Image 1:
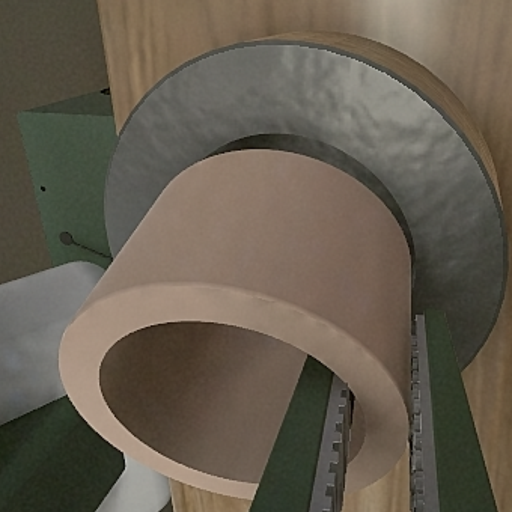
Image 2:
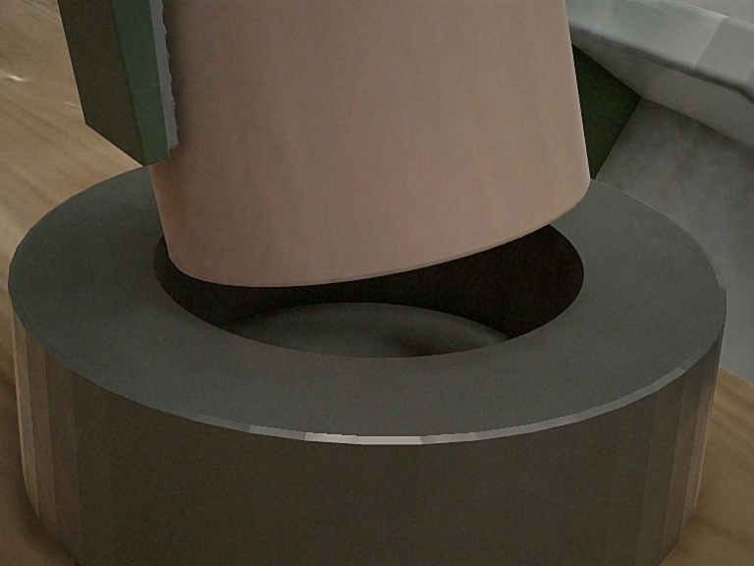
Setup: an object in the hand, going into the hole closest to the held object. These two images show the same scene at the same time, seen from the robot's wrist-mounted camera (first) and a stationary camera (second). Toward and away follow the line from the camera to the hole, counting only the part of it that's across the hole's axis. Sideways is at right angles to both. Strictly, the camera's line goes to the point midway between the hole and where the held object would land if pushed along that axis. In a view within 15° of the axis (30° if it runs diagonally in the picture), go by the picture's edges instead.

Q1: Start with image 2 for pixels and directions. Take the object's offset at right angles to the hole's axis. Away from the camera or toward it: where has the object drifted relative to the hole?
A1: Toward it
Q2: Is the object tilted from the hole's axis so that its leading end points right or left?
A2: right
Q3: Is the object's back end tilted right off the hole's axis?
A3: no
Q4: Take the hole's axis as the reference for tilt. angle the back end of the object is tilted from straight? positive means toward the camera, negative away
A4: -8°
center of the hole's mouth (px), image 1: (287, 257)
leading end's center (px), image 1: (278, 262)
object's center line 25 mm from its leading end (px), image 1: (257, 326)
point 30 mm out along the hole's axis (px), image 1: (252, 309)
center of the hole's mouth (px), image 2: (369, 256)
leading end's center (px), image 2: (378, 213)
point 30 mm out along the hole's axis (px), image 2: (374, 106)
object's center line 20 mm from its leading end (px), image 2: (359, 109)
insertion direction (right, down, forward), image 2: [-0.03, 0.90, 0.43]
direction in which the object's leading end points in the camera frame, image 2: [0.18, 0.94, 0.30]
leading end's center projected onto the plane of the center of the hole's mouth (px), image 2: (377, 263)
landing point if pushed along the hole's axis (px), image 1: (288, 247)
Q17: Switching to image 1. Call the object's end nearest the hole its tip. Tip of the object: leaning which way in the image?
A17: Left
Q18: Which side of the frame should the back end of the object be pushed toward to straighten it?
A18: Left
